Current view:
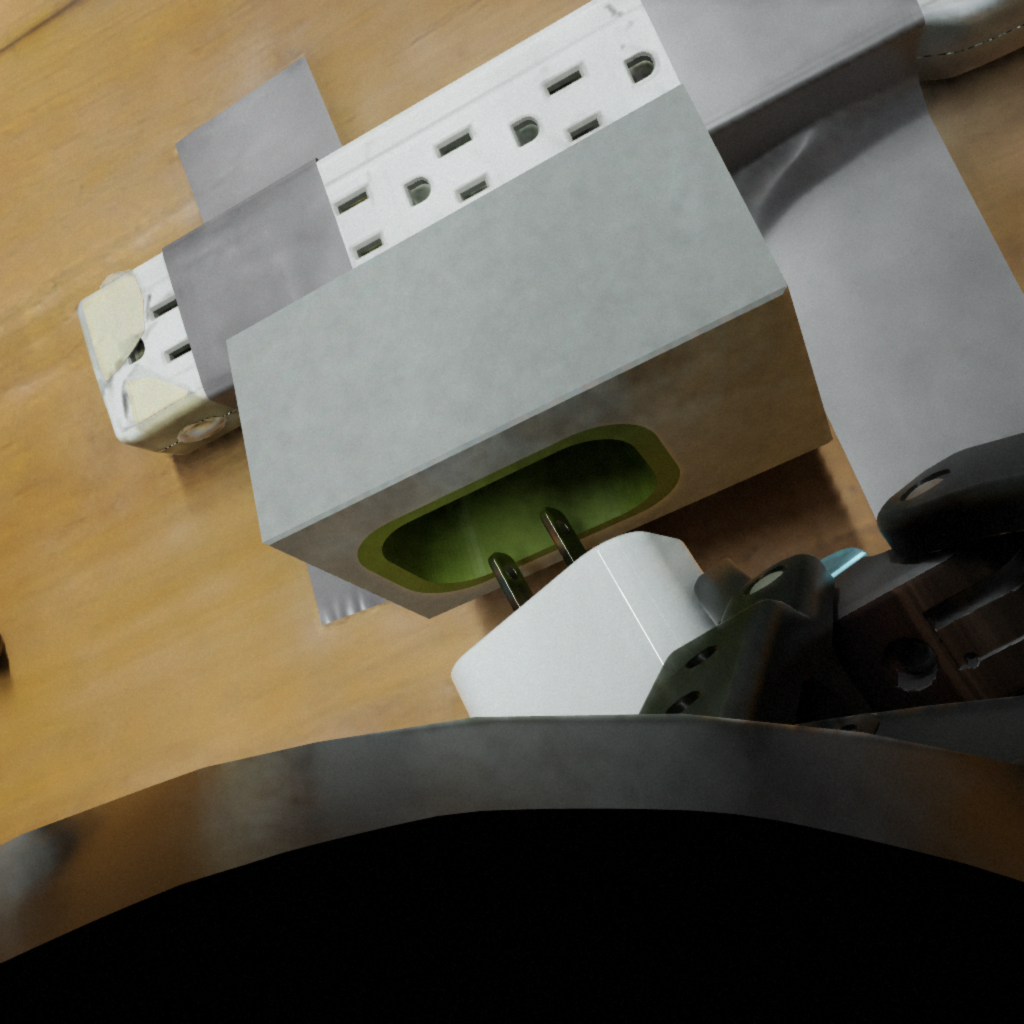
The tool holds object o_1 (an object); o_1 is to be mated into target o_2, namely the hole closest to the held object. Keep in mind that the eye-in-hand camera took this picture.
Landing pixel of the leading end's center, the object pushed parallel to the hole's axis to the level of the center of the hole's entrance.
[518, 518]
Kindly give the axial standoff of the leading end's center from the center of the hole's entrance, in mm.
2.7
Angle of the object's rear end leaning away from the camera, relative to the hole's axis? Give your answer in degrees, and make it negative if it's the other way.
-1
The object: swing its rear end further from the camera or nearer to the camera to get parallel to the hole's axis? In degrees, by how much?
1 degree further
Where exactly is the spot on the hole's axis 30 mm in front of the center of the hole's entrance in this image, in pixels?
[573, 680]
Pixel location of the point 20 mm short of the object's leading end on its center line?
[577, 630]
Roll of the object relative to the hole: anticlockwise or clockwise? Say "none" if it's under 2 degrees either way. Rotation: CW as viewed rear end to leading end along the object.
anticlockwise
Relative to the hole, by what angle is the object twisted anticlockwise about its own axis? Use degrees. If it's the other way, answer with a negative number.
+15
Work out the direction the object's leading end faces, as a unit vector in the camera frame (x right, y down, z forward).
[-0.44, -0.78, 0.44]
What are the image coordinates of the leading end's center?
[522, 532]
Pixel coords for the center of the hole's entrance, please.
[522, 518]
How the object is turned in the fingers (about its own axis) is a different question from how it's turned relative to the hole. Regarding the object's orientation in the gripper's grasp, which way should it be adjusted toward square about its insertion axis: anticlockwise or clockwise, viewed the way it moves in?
Clockwise
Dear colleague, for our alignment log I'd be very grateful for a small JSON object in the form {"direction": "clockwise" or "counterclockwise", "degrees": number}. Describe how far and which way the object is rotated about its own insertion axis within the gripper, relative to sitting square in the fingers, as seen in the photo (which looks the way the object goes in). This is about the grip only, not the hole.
{"direction": "counterclockwise", "degrees": 17}
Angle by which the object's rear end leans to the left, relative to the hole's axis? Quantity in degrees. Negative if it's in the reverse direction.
-11
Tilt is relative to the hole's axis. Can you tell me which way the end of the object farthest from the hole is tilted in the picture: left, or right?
Right
